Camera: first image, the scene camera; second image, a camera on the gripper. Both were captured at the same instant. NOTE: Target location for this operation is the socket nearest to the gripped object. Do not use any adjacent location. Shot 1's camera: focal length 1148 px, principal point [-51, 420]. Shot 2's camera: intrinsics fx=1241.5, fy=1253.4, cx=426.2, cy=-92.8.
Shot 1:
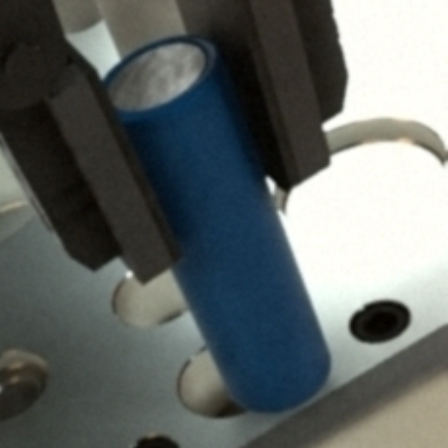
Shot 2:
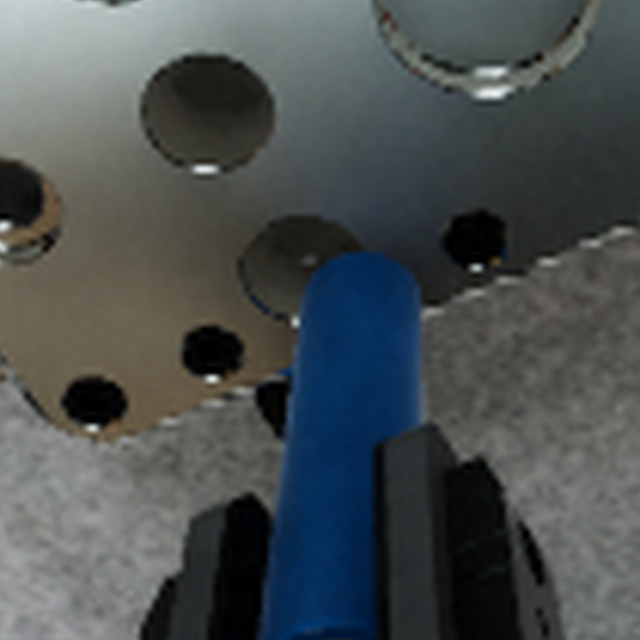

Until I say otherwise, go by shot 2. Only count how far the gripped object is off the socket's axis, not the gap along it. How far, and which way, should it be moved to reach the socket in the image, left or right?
9 mm left

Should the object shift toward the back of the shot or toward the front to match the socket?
Toward the front

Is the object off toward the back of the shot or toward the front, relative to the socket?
Toward the back
